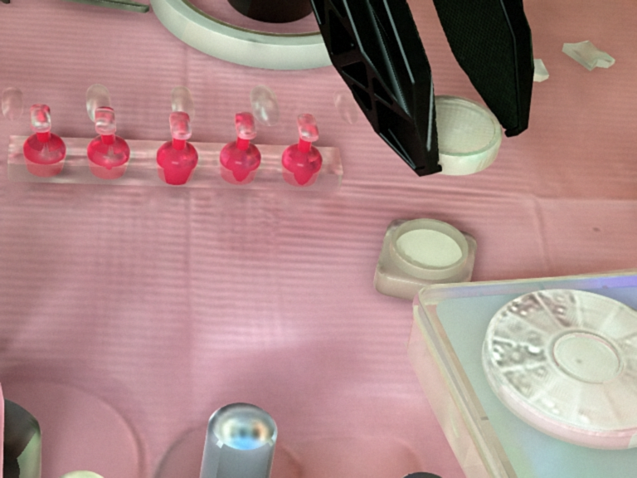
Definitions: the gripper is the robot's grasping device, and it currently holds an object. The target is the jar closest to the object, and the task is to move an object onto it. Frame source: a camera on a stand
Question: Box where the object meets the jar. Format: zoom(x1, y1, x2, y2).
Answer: zoom(310, 10, 630, 330)
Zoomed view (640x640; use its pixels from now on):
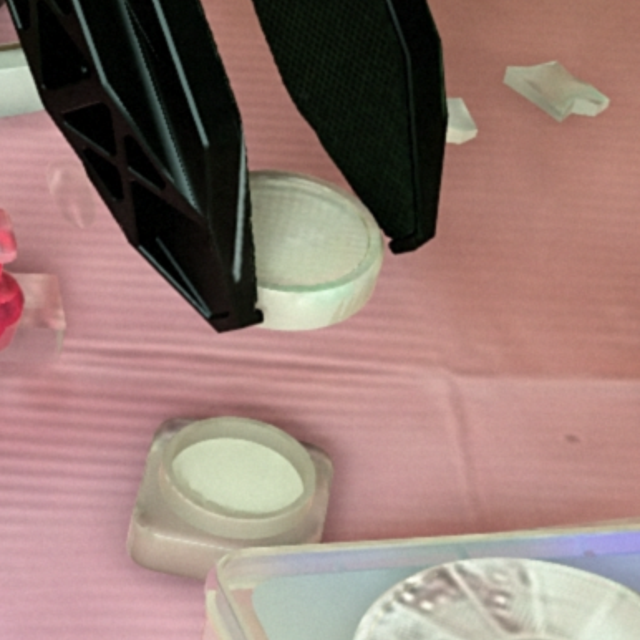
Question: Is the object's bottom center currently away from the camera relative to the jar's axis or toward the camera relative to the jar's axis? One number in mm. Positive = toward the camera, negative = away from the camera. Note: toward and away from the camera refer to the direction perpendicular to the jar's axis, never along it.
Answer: +7
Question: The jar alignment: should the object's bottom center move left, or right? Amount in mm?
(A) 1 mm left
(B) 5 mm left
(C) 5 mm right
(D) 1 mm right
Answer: D
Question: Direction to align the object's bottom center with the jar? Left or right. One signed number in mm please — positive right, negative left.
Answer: +1
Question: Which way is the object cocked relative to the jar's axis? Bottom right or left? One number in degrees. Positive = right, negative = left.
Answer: +0.6
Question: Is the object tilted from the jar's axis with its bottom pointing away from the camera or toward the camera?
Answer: Away
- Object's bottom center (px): x=277, y=264
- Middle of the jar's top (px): x=240, y=467
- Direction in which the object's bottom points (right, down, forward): [-0.11, 0.74, 0.67]
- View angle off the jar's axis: 50.2°
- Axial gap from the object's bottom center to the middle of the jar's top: 46 mm
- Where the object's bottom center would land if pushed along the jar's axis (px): x=226, y=492
